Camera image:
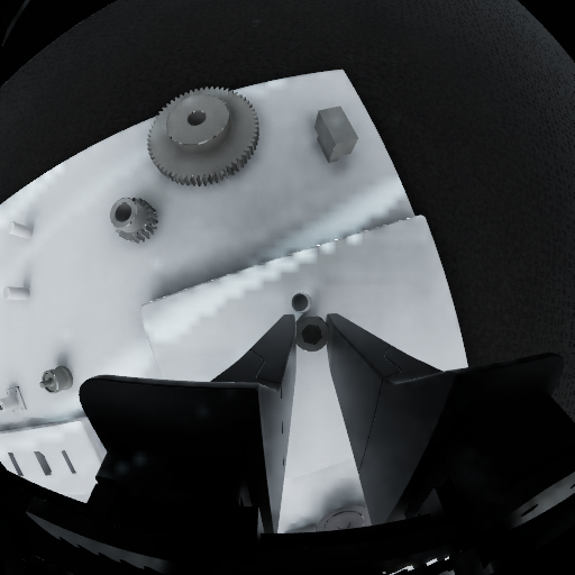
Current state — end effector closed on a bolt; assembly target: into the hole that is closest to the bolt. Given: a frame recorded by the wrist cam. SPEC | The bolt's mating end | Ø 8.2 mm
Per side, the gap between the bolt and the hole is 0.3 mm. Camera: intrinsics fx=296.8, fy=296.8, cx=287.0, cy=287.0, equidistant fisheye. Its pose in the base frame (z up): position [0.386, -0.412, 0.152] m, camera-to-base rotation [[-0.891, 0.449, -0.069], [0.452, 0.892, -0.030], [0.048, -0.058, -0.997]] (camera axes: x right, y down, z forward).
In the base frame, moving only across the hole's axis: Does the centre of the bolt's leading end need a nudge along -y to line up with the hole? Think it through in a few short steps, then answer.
Move right ≈ -2.0 mm, along [-0.89, 0.45, 0.00]
Move toward the bottom of the picture ≈ -9.3 mm, along [0.45, 0.89, 0.00]
y: -2.0 × 0.45 + -9.3 × 0.89 = -9.2 mm
=> yes

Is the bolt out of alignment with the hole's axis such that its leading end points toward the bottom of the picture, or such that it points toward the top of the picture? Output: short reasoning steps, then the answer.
Leading end at [306, 323]
20 mm back along its center line: [309, 330]
If it were straight, that would be at [312, 326]
The difference has a component of 4.3 px toward the bottom of the picture
At about 2.62 px/mm, that's 4.3 / 2.62 = 1.6 mm
Its back end leans asin(1.6 / 20) = 5° that way, so its leading end points toward the top of the picture
=> up

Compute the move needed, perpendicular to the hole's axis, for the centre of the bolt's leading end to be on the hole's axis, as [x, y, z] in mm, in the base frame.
[-2.4, -9.2, 0.0]

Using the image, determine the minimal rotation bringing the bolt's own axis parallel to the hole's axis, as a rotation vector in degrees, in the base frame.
[3, -4, 0]

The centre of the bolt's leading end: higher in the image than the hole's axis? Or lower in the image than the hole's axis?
lower

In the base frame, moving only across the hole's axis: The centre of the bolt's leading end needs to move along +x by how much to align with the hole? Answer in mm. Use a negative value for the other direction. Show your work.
Move right ≈ -2.0 mm, along [-0.89, 0.45, 0.00]
Move toward the bottom of the picture ≈ -9.3 mm, along [0.45, 0.89, 0.00]
x: -2.0 × -0.89 + -9.3 × 0.45 = -2.4 mm
=> -2.4

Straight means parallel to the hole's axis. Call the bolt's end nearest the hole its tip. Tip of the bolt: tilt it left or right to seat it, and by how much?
Left by 2°

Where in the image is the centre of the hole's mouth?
[301, 302]

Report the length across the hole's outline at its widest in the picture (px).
20

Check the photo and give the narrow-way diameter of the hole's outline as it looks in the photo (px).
20

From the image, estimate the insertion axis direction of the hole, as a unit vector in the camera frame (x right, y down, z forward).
[-0.05, 0.06, 1.00]

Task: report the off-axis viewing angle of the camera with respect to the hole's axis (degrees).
6

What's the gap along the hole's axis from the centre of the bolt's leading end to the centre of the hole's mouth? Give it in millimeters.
Can't tell exactly from nearly end-on: probably 0 to 10 mm. A side view would settle it.

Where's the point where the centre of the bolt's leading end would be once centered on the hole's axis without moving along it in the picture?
[301, 302]

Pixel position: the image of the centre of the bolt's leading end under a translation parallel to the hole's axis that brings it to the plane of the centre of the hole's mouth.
[306, 322]
